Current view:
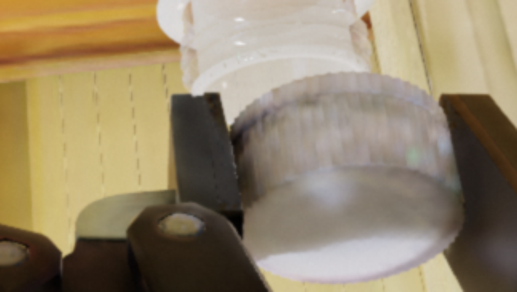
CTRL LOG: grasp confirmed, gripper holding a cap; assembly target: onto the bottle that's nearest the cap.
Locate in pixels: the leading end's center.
x=334, y=138
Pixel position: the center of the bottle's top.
x=280, y=92
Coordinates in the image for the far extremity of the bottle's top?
x=287, y=124
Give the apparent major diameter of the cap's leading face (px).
223 px
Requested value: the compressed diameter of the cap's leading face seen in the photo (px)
127 px
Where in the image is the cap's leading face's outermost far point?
x=342, y=197
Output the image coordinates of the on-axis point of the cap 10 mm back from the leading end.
x=345, y=199
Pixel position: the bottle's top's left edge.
x=191, y=105
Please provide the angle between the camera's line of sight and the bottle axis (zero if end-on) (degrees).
67 degrees
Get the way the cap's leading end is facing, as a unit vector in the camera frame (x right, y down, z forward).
[-0.01, -0.73, 0.69]
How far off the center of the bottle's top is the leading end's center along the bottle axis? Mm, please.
7 mm
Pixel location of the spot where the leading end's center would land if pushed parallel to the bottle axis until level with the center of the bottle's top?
x=326, y=91
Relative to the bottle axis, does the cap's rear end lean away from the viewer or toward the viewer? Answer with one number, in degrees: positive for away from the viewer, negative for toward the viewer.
-15
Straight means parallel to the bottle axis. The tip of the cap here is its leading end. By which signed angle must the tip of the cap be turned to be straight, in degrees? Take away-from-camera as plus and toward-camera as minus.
-15°
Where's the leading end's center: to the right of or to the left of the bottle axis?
right
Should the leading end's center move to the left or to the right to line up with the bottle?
left
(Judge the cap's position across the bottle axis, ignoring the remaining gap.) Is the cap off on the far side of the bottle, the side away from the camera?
Yes
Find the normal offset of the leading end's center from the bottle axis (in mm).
7 mm
